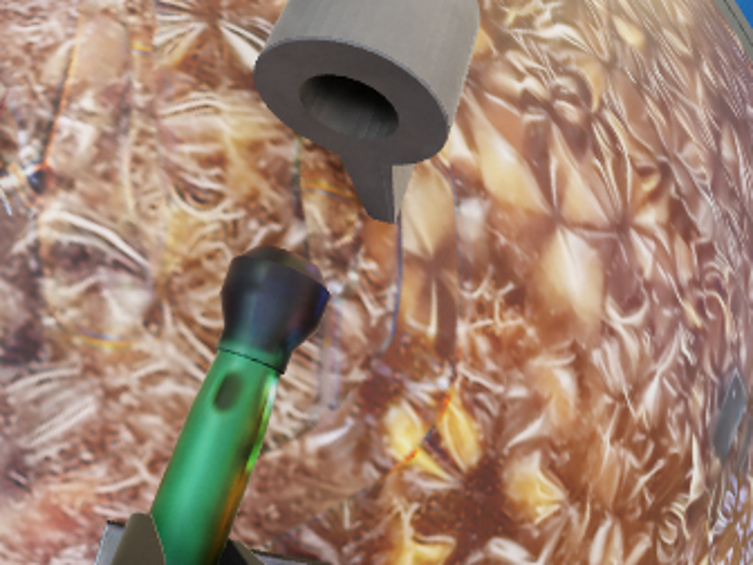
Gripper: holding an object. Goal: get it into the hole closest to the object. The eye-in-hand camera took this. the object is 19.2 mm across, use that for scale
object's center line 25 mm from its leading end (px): (239, 389)
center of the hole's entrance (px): (348, 108)
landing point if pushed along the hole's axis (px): (354, 97)
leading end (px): (287, 261)
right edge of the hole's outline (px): (396, 129)

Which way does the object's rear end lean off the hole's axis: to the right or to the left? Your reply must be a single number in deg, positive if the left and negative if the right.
-2

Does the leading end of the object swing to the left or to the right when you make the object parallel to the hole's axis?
right
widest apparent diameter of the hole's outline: 106 px
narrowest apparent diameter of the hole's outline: 55 px

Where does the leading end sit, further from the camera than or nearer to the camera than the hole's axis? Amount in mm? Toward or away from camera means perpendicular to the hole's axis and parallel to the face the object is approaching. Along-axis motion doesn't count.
nearer, 5.0 mm
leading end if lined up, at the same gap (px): (283, 267)
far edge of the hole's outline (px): (338, 132)
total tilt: 2°
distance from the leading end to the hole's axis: 5.0 mm
